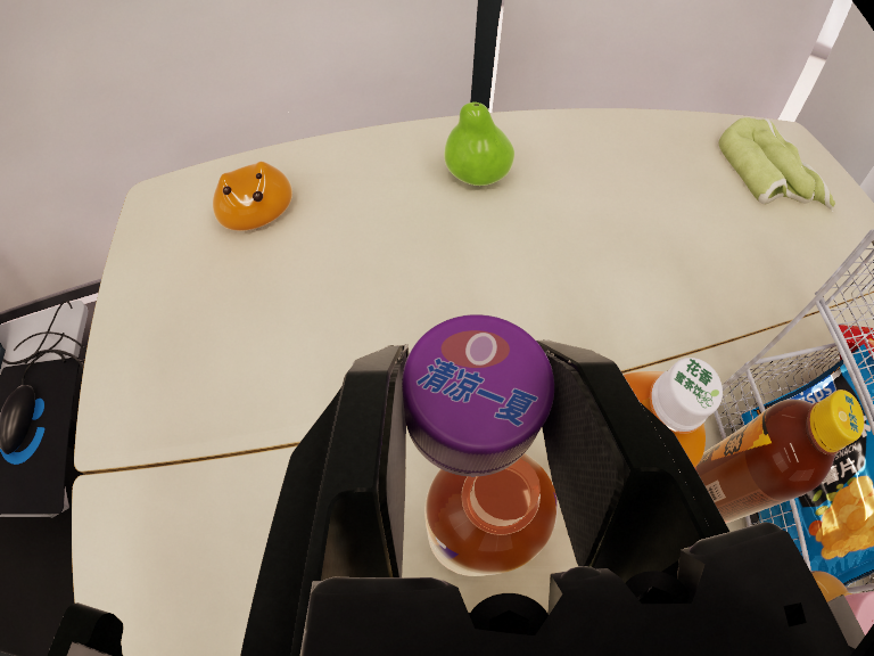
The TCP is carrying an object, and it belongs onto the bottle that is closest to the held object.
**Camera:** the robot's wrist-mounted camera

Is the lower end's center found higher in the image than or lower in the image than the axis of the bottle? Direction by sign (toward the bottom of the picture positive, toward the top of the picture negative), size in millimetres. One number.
-3
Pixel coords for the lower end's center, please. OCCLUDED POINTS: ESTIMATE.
(472, 412)
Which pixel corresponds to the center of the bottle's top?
(507, 487)
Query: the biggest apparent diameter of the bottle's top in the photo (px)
66
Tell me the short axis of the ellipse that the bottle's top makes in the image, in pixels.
64
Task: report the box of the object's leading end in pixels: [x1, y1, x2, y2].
[405, 353, 537, 476]
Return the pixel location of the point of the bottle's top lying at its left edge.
(473, 488)
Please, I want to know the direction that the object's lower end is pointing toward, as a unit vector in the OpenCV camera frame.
[-0.01, 0.53, 0.85]
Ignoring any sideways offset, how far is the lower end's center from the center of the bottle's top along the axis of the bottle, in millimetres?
Hard to tell from nearly end-on: probably 61 to 78 mm. A look from the side would help.
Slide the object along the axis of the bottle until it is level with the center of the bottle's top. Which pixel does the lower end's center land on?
(458, 480)
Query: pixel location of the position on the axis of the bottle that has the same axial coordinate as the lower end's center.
(552, 422)
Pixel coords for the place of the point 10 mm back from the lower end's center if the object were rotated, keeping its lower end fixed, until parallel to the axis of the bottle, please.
(475, 393)
